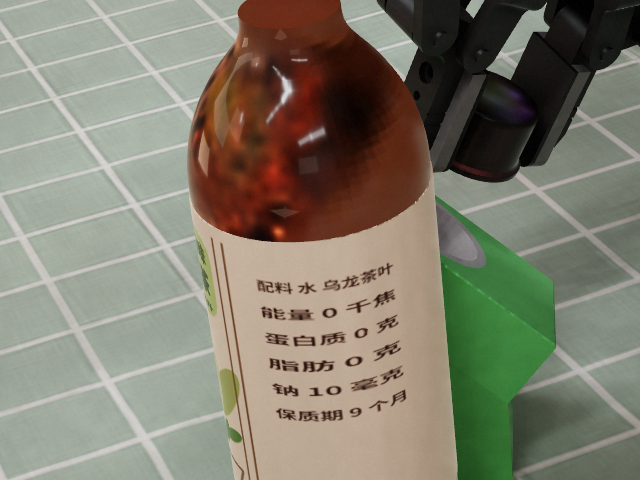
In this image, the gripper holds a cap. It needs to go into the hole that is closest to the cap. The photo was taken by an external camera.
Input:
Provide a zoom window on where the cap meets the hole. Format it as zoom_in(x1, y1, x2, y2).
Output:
zoom_in(240, 40, 540, 340)
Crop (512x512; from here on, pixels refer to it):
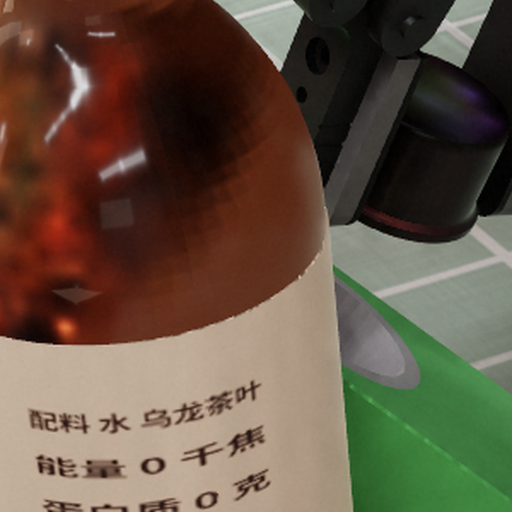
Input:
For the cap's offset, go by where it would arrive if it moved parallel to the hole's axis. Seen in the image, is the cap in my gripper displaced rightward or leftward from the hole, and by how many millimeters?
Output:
Leftward, 5.2 mm
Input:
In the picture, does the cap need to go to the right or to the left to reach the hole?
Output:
It needs to go to the right.
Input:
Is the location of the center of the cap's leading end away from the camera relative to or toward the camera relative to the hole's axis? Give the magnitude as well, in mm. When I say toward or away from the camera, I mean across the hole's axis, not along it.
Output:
away, 3.7 mm
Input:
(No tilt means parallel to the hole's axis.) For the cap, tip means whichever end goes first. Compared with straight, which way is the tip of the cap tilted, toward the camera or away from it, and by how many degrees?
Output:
Away from the camera, 14.4°
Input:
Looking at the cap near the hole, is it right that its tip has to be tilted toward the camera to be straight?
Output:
Yes
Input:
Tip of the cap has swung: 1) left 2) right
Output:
2
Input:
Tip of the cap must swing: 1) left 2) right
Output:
1
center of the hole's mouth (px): (326, 310)
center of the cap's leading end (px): (388, 187)
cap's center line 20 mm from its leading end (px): (432, 96)
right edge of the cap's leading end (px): (470, 232)
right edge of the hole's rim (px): (403, 371)
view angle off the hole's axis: 73.3°
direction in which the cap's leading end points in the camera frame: [-0.34, 0.77, 0.54]
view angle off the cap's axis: 62.0°
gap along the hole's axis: 24.1 mm
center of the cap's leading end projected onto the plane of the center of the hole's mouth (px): (307, 287)
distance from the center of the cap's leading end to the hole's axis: 6.4 mm
